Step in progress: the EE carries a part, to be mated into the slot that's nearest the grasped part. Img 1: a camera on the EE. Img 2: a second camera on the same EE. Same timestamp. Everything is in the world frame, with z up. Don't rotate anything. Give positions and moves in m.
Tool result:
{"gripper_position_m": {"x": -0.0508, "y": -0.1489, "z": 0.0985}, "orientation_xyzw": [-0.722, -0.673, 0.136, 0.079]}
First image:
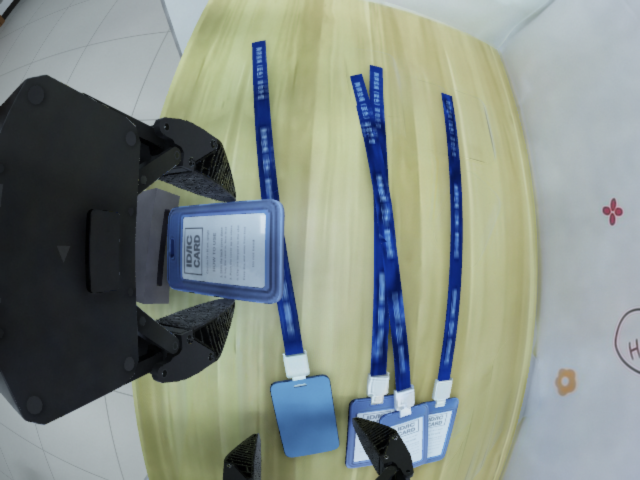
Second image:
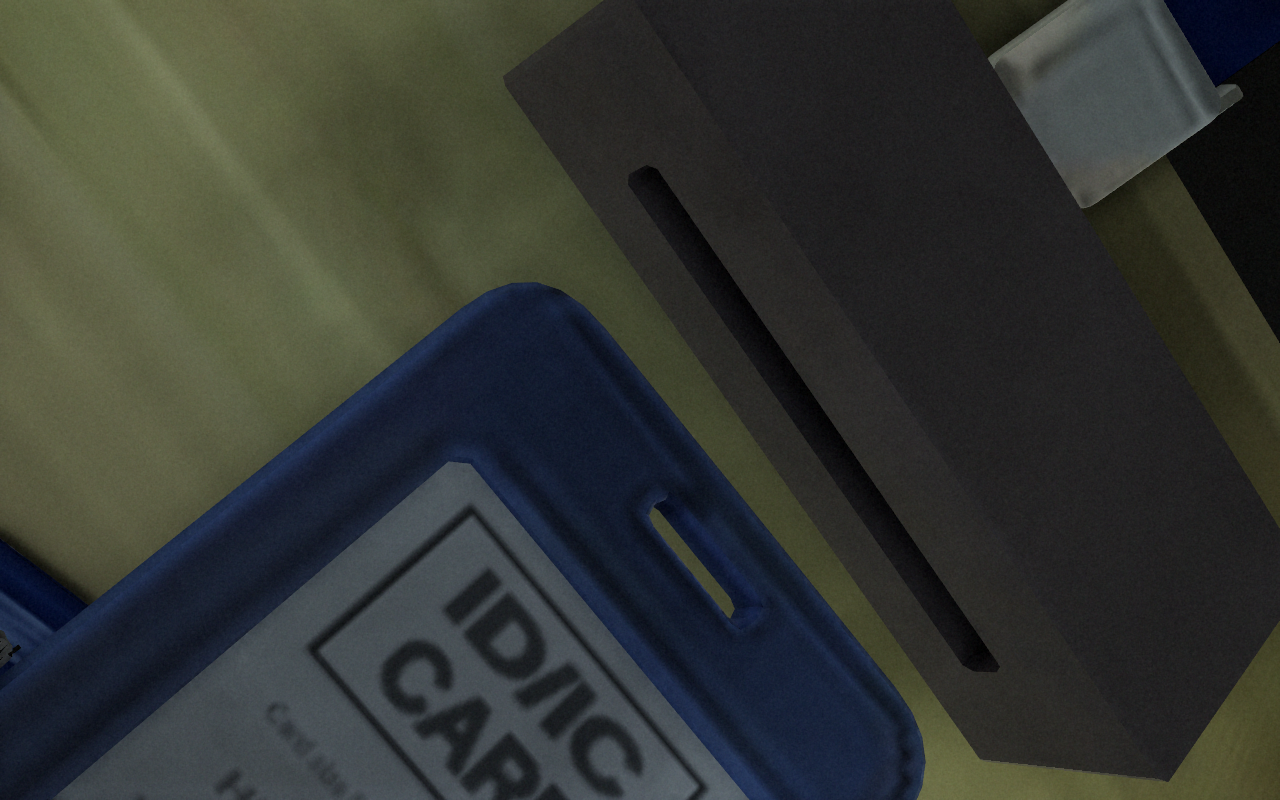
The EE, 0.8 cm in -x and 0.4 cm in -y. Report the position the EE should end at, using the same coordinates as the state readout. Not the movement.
{"x": -0.0588, "y": -0.1529, "z": 0.0985}
